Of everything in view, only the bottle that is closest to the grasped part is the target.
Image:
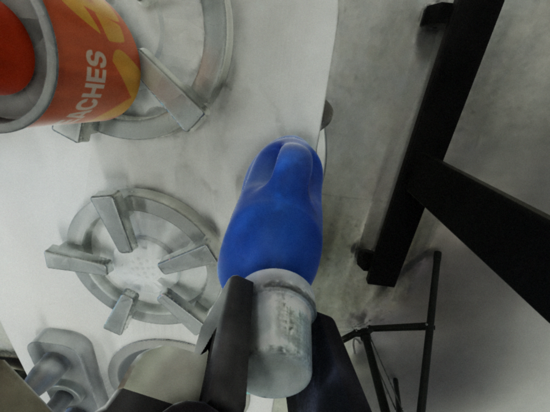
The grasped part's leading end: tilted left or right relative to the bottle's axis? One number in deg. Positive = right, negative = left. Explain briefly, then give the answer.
Leading end at (274, 299)
20 mm back along its center line: (272, 358)
If it were straight, that would be at (268, 358)
The difference has a component of 4.4 px right
At about 3.98 px/mm, that's 4.4 / 3.98 = 1.1 mm
Its tail end leans asin(1.1 / 20) = 3° that way, so its leading end points left
=> -3
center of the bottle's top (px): (264, 287)
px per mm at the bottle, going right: 3.0
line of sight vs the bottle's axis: 43 deg
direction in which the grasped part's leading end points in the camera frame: [0.03, -0.43, 0.90]
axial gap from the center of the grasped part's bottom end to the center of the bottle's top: 4.1 mm
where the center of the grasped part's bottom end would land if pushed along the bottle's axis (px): (275, 290)
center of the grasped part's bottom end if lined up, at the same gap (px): (263, 296)
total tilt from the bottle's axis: 3 deg
